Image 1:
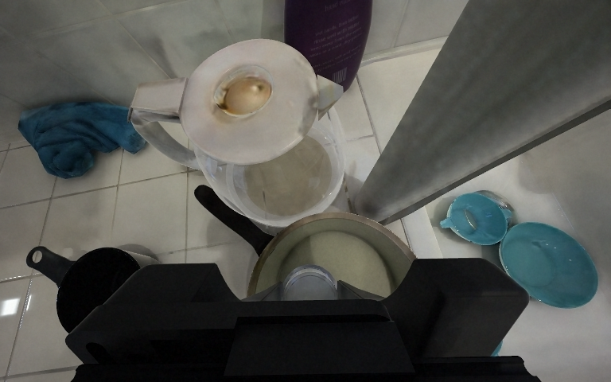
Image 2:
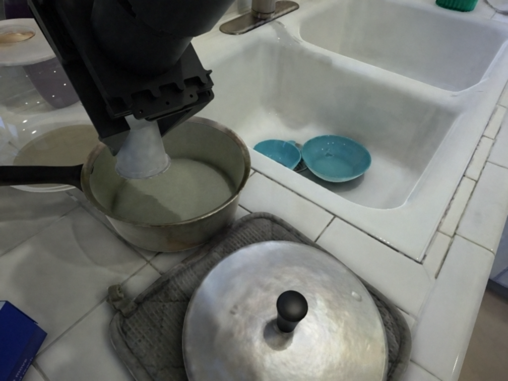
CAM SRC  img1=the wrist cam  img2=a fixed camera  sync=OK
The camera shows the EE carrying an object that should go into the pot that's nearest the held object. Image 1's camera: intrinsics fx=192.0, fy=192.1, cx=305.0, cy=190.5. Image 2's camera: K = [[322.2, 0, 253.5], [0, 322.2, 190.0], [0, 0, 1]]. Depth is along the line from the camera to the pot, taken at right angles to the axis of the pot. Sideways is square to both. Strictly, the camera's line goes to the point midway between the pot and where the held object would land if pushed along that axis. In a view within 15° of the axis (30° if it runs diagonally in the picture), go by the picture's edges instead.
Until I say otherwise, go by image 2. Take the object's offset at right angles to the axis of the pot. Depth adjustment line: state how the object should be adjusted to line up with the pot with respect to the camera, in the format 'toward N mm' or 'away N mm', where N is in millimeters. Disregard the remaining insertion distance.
away 2 mm
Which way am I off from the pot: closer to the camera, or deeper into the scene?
Closer to the camera.
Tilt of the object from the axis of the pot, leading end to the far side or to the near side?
Near side
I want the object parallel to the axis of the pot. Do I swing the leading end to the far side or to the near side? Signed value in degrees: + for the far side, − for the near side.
+8
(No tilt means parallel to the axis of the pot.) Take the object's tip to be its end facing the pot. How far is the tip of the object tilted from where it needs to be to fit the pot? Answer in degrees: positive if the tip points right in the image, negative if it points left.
-2°
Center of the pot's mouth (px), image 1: (337, 305)
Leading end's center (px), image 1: (310, 296)
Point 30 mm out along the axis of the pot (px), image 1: (339, 316)
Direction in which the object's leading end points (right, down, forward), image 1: [0.02, 0.40, 0.92]
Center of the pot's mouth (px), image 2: (169, 161)
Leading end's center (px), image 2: (143, 164)
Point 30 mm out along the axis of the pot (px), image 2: (164, 137)
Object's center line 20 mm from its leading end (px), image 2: (139, 146)
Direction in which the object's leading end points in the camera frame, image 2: [-0.02, 0.78, 0.62]
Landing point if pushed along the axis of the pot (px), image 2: (144, 167)
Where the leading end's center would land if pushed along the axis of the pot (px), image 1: (310, 295)
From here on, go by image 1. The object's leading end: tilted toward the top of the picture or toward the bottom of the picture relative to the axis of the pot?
Down
